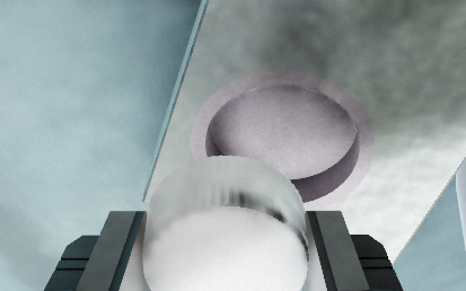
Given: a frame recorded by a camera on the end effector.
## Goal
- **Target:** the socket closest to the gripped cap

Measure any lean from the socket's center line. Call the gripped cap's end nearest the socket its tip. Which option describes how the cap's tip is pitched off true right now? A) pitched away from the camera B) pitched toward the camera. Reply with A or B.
A
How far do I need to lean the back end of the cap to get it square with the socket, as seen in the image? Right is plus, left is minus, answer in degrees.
-3.8°
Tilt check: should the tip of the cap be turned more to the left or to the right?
right
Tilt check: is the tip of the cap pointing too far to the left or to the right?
left
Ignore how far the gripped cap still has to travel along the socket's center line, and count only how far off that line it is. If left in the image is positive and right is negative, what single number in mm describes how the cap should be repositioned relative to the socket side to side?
-11 mm
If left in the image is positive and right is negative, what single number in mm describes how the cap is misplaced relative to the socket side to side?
+11 mm
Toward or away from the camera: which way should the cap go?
Away from the camera
